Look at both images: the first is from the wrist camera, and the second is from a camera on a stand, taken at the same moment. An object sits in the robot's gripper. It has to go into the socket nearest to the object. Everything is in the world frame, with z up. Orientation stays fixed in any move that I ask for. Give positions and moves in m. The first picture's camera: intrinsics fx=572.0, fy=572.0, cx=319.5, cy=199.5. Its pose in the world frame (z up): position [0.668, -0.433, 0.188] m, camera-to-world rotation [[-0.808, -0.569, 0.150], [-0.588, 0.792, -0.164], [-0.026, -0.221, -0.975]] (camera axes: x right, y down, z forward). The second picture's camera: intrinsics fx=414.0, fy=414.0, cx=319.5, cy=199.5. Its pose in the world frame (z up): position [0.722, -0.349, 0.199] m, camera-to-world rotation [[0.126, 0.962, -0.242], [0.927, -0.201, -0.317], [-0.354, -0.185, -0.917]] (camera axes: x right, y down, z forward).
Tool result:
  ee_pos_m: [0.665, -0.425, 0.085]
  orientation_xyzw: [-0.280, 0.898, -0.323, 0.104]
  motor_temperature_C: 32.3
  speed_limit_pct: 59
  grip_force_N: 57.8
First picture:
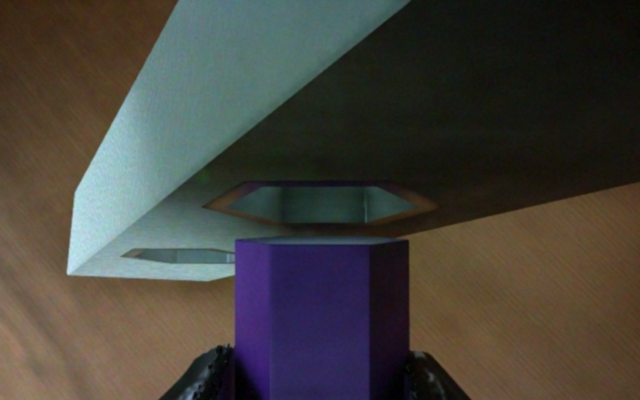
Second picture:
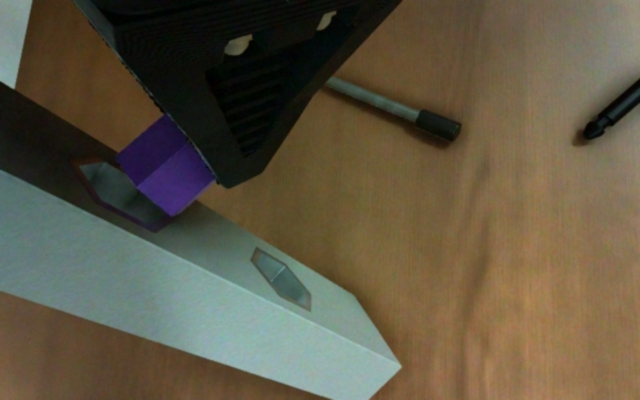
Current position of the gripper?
[0.665, -0.425, 0.085]
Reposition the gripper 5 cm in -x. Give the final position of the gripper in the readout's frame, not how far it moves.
[0.615, -0.425, 0.085]
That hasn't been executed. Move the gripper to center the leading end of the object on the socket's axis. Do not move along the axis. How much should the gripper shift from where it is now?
[0.000, 0.000, 0.006]
